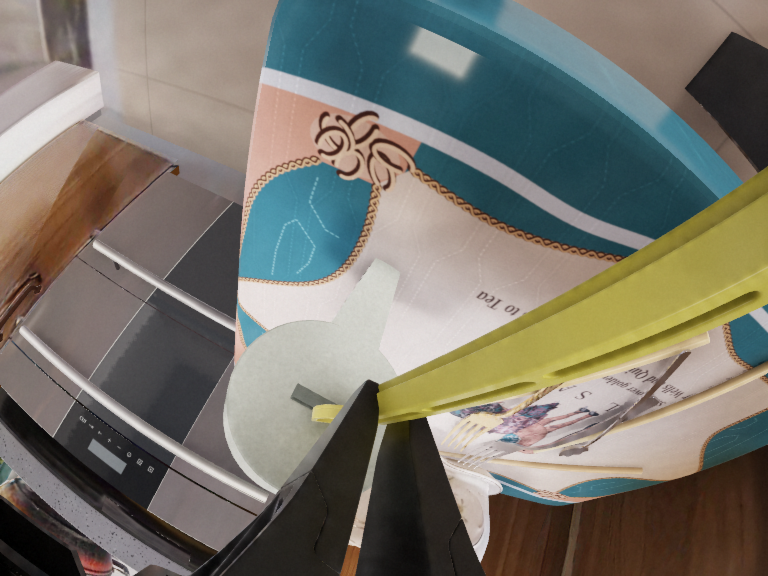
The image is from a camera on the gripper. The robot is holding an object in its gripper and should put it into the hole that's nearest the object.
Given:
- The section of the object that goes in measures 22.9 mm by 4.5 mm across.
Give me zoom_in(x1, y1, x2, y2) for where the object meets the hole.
zoom_in(210, 270, 460, 520)
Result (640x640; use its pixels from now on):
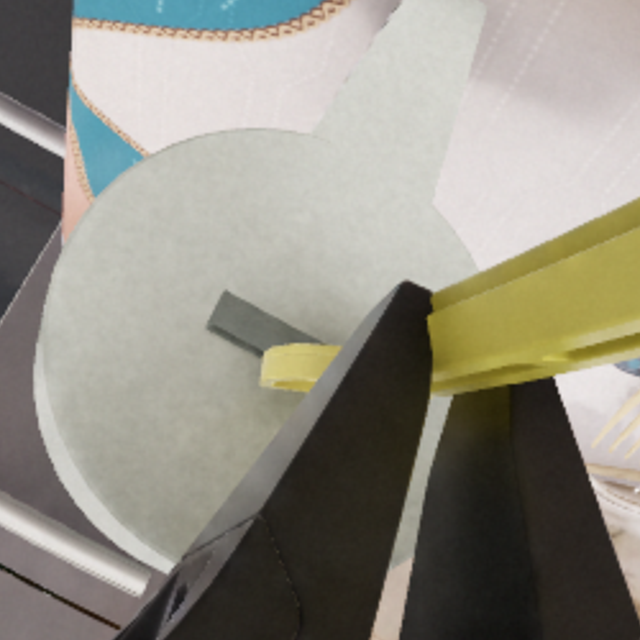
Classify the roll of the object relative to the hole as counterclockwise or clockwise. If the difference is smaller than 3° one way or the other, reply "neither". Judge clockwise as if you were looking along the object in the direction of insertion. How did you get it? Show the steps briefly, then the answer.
Across its leading end, its midline runs from (325, 397) to (329, 367)
Matched to the hole, that would run from (321, 395) to (333, 369)
So it's rolled about 18° counterclockwise
=> counterclockwise
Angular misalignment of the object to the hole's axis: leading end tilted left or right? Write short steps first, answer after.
Leading end at (327, 382)
50 mm back along its center line: (463, 343)
If it were straight, that would be at (481, 293)
The difference has a component of 17.5 px left
At about 8.91 px/mm, that's 17.5 / 8.91 = 2.0 mm
Its tail end leans asin(2.0 / 50) = 2° that way, so its leading end points right
=> right
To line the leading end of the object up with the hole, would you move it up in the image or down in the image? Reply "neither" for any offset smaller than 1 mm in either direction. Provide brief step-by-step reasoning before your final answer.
Leading end at (327, 382), hole at (289, 349)
Gap along the axis ≈ 2.2 mm
Pushed straight in, it lands at (322, 385)
Its miss has a component of 31.5 px down in the image
Scale that way ≈ 6.45 px/mm
Offset = 31.5 / 6.45 = 4.9 mm
=> up
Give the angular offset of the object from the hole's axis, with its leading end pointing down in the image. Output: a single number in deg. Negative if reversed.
-6
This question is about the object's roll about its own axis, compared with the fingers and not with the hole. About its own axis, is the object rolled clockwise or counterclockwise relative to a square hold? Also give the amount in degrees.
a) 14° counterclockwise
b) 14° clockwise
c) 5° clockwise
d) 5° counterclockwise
a
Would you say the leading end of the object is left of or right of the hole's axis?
right
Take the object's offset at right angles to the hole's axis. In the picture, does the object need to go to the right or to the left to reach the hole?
It needs to go to the left.
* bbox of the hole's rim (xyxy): [204, 289, 371, 407]
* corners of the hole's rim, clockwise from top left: (224, 289), (371, 367), (354, 407), (204, 328)
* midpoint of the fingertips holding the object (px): (465, 320)
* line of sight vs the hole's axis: 21°
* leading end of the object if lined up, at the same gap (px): (293, 346)
